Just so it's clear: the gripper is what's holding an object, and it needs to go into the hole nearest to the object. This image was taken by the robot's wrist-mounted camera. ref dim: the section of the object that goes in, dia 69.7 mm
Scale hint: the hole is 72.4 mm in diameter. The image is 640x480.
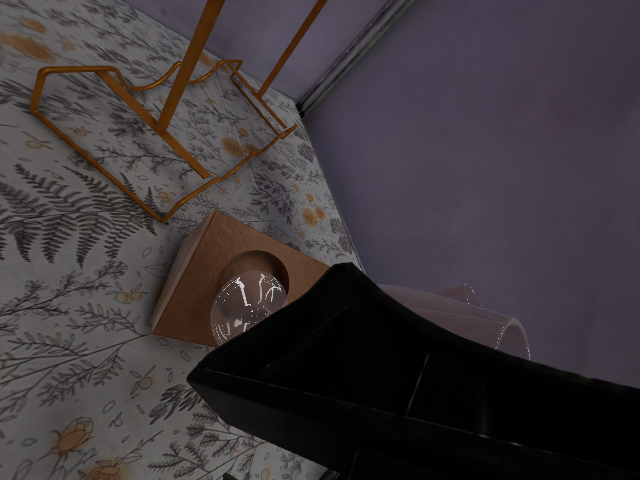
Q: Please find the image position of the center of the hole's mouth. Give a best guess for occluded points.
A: (255, 287)

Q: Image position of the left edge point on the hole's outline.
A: (214, 292)

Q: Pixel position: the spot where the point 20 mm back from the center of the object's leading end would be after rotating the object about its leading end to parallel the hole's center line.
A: (260, 318)

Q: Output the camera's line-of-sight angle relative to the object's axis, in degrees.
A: 28°

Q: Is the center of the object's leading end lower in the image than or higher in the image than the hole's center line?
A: lower

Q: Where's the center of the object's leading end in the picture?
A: (252, 311)

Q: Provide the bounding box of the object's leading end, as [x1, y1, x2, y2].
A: [209, 270, 287, 355]

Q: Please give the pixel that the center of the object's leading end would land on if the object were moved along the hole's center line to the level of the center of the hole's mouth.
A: (243, 304)

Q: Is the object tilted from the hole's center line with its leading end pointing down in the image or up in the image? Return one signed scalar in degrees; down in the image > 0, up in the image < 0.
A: 4

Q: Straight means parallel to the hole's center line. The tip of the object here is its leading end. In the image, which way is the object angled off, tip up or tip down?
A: Tip down

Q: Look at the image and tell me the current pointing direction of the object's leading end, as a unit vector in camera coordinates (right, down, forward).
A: [-0.65, 0.04, 0.76]
